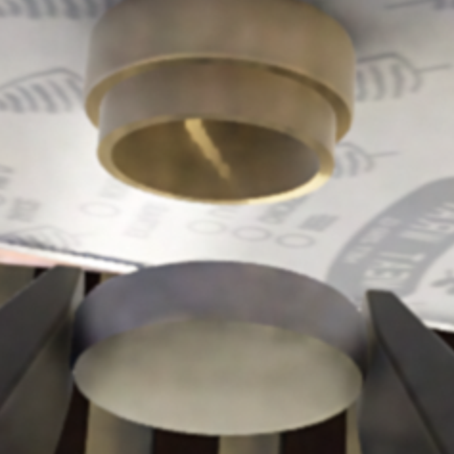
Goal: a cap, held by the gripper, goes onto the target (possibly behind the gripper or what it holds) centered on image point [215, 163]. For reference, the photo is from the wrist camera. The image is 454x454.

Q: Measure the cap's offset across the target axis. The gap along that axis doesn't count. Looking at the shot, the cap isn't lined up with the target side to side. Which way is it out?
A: Right

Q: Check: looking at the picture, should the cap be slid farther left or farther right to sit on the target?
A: Farther left

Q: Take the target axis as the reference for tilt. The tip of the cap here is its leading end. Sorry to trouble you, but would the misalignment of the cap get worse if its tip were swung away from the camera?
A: Yes

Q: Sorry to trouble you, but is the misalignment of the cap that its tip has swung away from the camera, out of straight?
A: Yes
